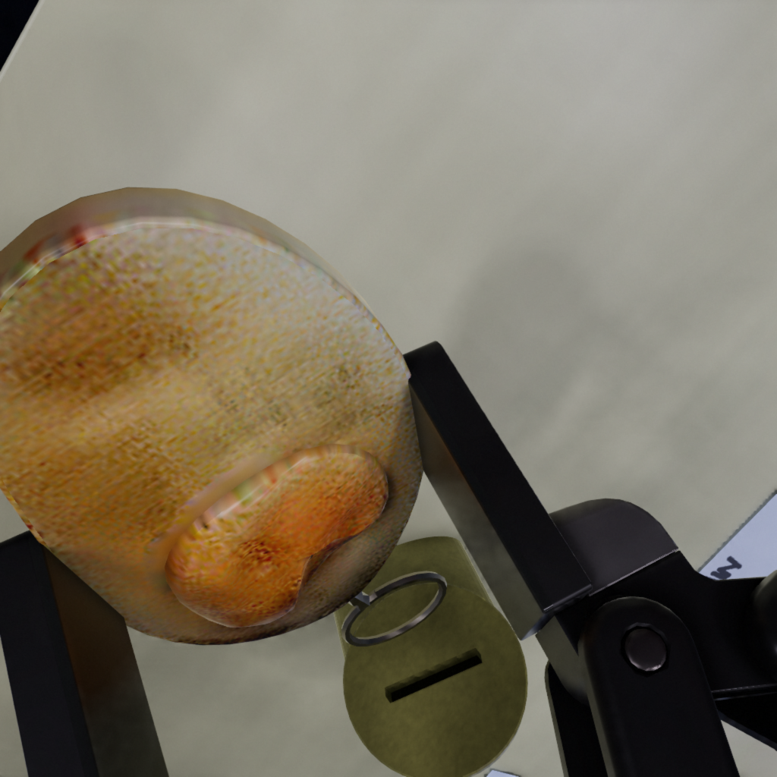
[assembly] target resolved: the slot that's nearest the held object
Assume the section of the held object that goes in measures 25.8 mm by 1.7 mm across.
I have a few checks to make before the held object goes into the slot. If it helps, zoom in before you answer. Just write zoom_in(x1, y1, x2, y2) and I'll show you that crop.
zoom_in(230, 397, 610, 777)
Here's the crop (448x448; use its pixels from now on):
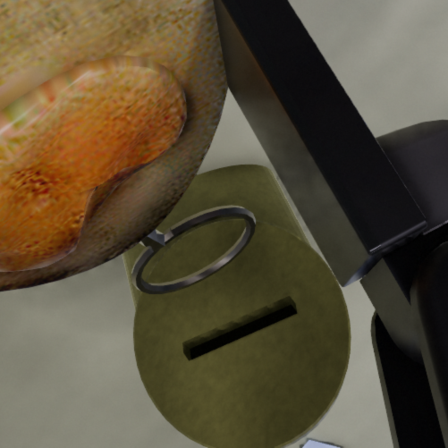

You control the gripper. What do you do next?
Tilt the held object's rear end 3.7° right and 7.4° toward the bottom of the picture, pivoting on its leading end. Turn it 6.5° clockwise, as seen from its rear end. Move the held object 3 mm right and 6 mm toward the bottom of the picture. Then slide it straight in.

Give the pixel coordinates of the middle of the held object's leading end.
(207, 273)

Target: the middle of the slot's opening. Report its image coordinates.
(239, 328)

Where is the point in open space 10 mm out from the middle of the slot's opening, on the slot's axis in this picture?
(235, 321)

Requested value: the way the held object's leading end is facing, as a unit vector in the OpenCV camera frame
[0.21, 0.60, 0.77]

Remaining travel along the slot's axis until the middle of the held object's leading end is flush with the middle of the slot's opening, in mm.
Unclear when looking along the axis: roughly 23 to 44 mm. A side view would help.

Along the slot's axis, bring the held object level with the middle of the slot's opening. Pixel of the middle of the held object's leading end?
(224, 301)

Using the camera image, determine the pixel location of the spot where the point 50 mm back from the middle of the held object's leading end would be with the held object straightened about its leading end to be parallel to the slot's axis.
(166, 206)

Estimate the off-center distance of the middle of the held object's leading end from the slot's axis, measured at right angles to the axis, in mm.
7 mm
